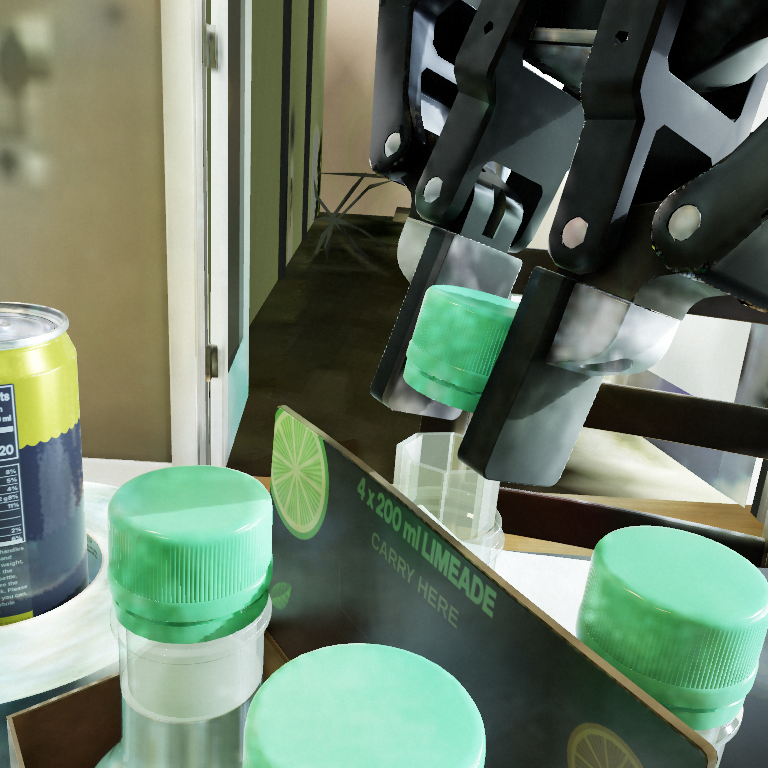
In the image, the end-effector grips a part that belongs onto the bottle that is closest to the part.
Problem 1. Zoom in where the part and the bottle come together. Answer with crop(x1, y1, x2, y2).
crop(290, 190, 580, 480)
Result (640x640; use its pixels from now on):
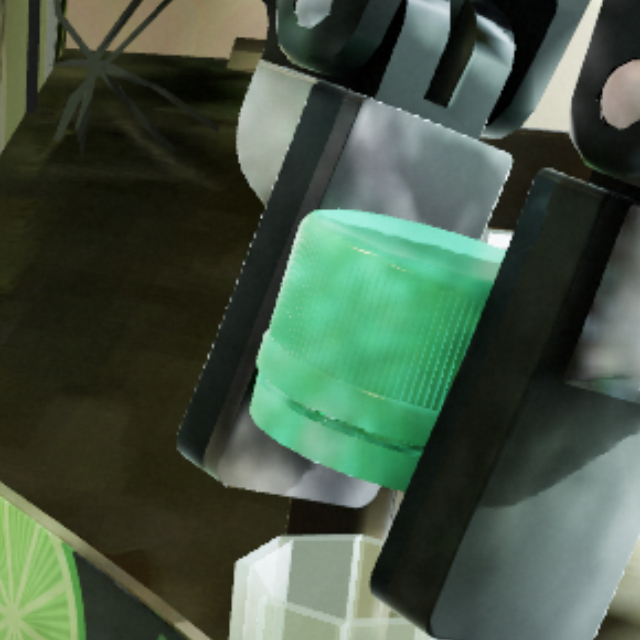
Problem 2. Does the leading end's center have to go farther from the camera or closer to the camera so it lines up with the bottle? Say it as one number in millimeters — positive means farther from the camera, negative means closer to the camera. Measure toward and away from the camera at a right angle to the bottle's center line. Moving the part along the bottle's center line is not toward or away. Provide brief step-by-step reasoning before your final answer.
Leading end at [384, 447], bottle at [351, 577]
Gap along the axis ≈ 11.3 mm
Pushed straight on, it lands at [371, 563]
Its miss has a component of 16.5 px farther from the camera
Scale that way ≈ 4.41 px/mm
Offset = 16.5 / 4.41 = 3.7 mm
Answer: -3.7
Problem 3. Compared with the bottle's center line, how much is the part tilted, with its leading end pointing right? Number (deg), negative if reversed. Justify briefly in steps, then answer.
Leading end at [384, 447]
10 mm back along its center line: [417, 341]
If it were straight, that would be at [397, 339]
The difference has a component of 20.3 px right
At about 11.55 px/mm, that's 20.3 / 11.55 = 1.8 mm
Its top leans asin(1.8 / 10) = 10° that way, so its leading end points left
Answer: -10
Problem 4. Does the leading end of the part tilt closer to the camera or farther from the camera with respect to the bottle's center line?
closer
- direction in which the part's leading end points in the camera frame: [-0.26, 0.93, 0.27]
